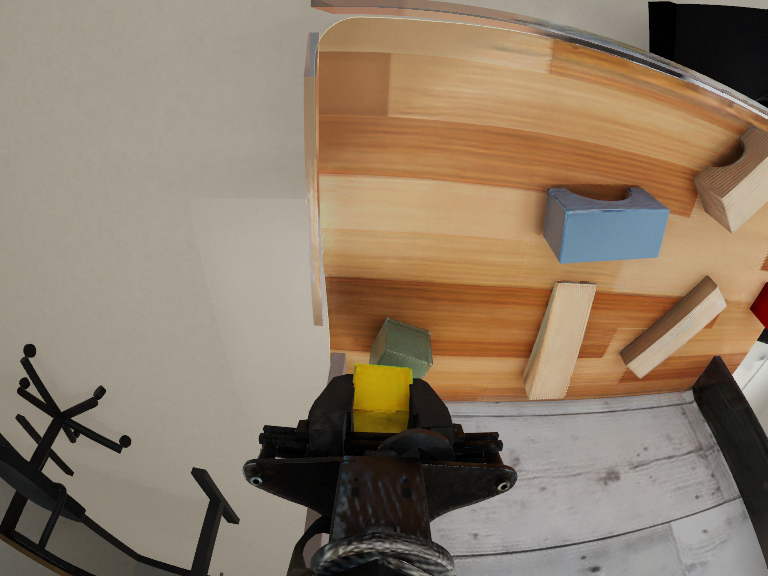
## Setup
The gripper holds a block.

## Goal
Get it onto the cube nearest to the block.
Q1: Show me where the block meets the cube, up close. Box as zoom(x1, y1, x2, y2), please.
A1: zoom(250, 290, 460, 500)
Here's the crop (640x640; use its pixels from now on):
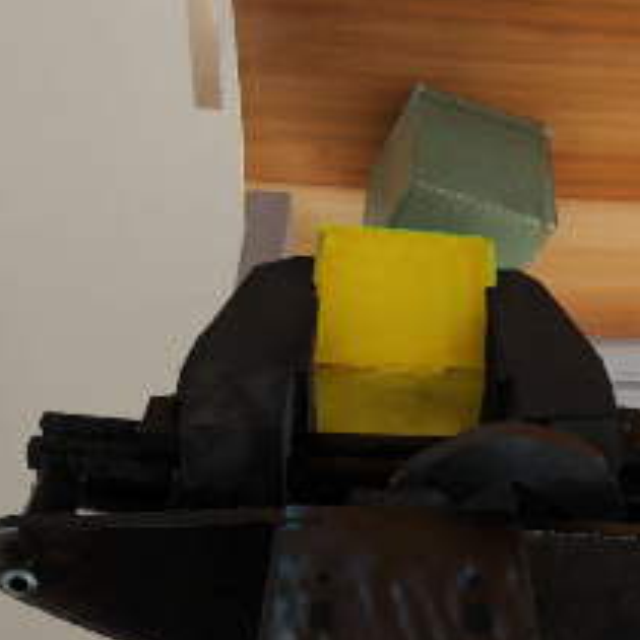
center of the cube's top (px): [455, 254]
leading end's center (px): [397, 283]
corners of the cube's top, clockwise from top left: [412, 182], [560, 227], [493, 317], [354, 278]
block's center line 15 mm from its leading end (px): [395, 353]
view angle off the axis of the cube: 48°
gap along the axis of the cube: 21.6 mm
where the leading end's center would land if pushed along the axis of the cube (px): [401, 193]

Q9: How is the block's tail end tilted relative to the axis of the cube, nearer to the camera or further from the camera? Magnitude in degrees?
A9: 0°

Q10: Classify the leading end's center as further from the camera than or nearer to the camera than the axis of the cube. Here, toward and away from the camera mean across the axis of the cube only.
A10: nearer

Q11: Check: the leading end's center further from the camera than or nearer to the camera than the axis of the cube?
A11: nearer

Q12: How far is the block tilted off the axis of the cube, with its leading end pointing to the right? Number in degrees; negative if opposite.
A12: -1

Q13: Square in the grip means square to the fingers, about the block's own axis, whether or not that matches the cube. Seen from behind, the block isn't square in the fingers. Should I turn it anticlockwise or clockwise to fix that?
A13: anticlockwise

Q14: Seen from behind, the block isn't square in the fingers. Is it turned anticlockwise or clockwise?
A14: clockwise

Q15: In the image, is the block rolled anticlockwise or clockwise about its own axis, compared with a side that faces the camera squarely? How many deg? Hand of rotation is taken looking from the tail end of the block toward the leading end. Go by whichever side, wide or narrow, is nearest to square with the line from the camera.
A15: 6° clockwise

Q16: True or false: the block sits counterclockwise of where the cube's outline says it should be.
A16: True.

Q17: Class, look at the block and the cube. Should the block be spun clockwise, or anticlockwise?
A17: clockwise

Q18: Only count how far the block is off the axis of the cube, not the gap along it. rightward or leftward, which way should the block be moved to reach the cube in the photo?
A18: rightward
